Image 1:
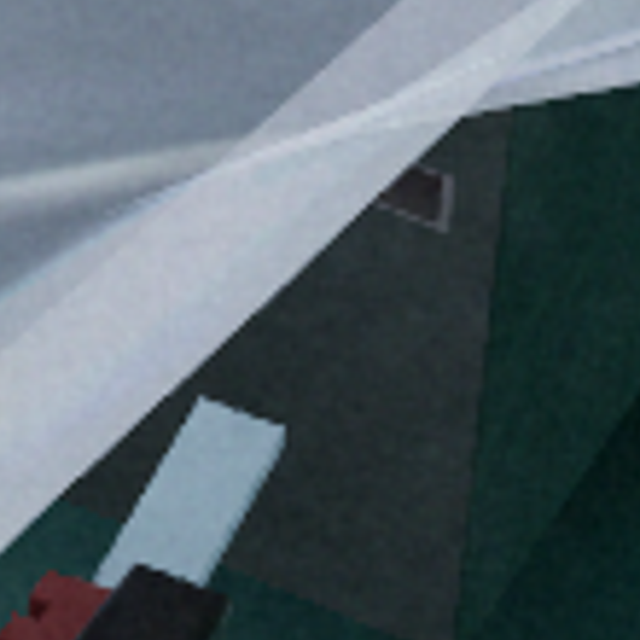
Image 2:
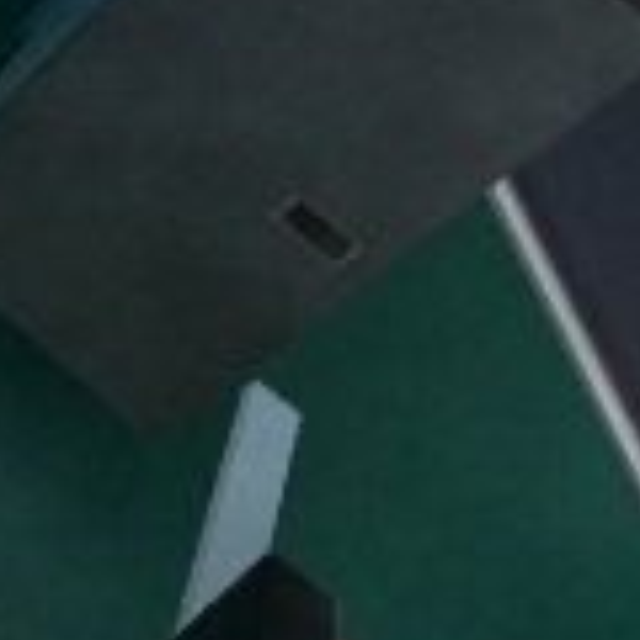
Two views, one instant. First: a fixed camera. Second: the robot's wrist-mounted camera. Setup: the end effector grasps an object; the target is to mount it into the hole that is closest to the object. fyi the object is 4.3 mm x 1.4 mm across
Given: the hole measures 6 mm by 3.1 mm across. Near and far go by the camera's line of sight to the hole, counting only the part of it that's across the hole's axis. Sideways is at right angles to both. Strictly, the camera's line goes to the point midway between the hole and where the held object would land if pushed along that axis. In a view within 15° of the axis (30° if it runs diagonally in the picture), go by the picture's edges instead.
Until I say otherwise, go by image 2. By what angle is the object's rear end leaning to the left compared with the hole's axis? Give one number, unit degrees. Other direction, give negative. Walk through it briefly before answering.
Leading end at (272, 401)
10 mm back along its center line: (242, 515)
If it were straight, that would be at (230, 509)
The difference has a component of 13.6 px to the right
At about 15.1 px/mm, that's 13.6 / 15.1 = 0.9 mm
Its rear end leans asin(0.9 / 10) = 5° that way, so its leading end points to the left
=> -5
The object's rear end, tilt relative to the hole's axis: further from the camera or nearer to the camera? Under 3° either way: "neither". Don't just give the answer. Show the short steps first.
If it were straight, the object would be seen about 47° from end-on
It's seen about 48° from end-on
Its rear end leans 48 - 47 = 1° further from the camera, so its leading end points nearer to the camera
=> neither
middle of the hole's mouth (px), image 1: (384, 179)
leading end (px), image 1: (241, 423)
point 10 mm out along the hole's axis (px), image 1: (291, 309)
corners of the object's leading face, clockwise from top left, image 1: (199, 397), (285, 428), (282, 448), (197, 418)
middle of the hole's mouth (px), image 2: (316, 231)
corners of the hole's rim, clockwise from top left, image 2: (277, 217), (301, 197), (356, 245), (332, 264)
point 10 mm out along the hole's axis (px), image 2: (283, 313)
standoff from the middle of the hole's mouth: 18.4 mm
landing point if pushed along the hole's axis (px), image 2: (335, 239)
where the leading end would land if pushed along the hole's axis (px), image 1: (413, 181)
